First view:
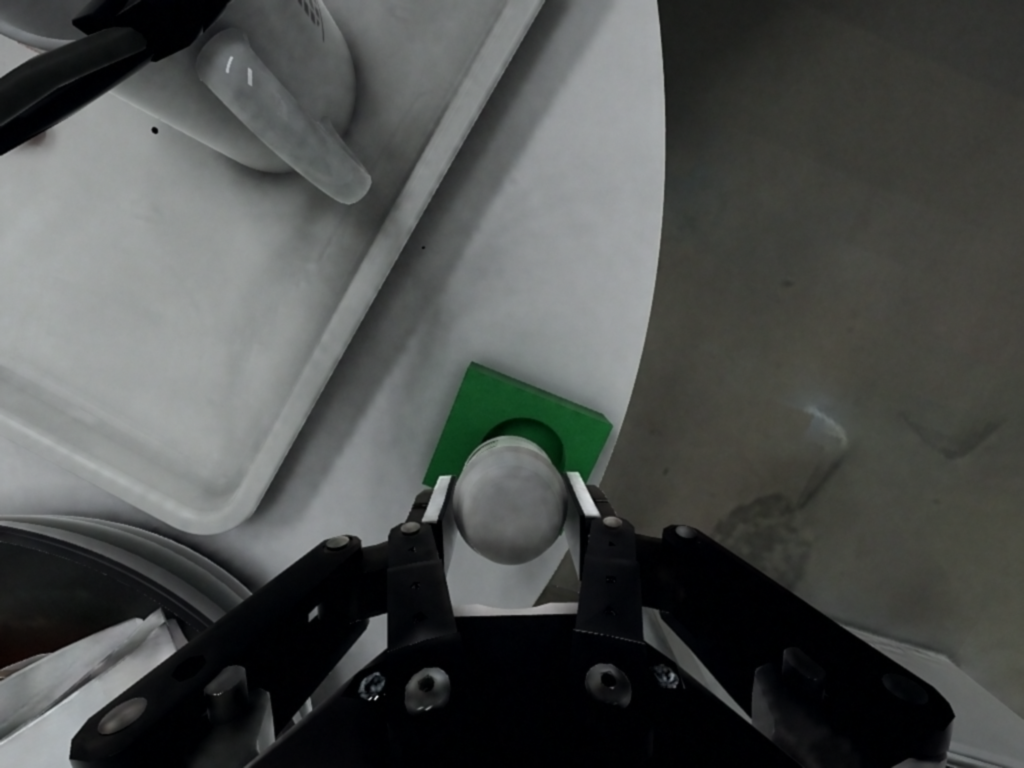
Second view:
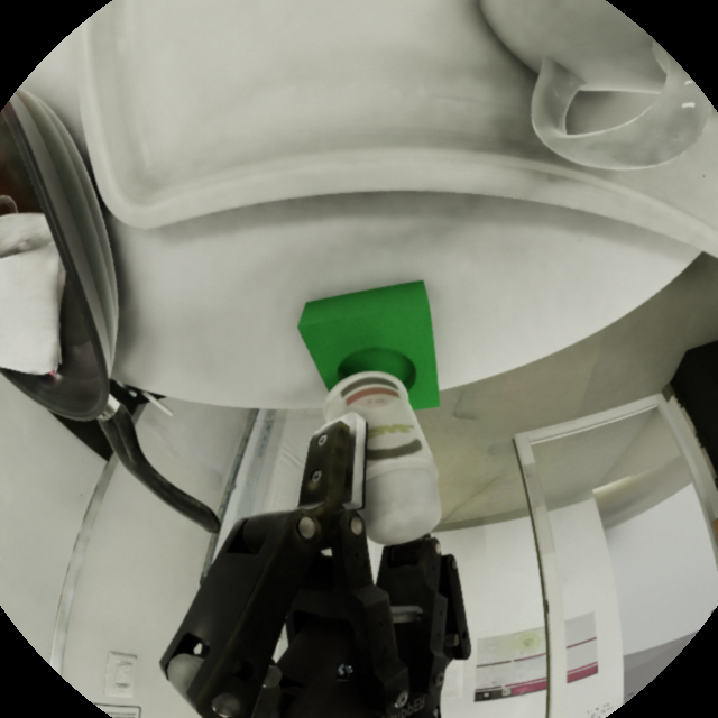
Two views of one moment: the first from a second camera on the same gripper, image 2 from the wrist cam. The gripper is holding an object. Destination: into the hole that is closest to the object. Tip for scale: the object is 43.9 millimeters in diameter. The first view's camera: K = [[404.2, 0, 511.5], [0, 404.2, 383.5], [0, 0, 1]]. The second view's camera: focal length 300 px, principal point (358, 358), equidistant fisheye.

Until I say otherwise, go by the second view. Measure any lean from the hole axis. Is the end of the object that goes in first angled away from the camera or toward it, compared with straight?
away
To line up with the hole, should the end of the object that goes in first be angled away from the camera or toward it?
toward
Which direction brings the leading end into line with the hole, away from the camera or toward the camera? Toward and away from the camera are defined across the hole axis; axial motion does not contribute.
Away
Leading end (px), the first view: (508, 483)
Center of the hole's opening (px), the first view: (521, 460)
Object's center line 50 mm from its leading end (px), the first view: (510, 503)
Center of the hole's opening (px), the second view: (376, 377)
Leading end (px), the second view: (365, 405)
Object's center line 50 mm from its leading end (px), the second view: (391, 486)
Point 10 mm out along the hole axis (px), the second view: (376, 390)
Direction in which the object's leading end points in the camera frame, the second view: [-0.19, -0.54, 0.82]
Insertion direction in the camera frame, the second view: [0.05, -0.69, 0.72]
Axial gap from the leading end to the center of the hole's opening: 24.1 mm
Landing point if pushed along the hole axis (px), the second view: (367, 371)
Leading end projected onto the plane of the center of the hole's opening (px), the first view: (508, 463)
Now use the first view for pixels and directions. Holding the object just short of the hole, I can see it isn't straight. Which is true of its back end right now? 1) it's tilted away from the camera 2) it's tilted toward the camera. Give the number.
2
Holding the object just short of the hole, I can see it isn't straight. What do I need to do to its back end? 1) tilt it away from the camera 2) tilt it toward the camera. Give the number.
1
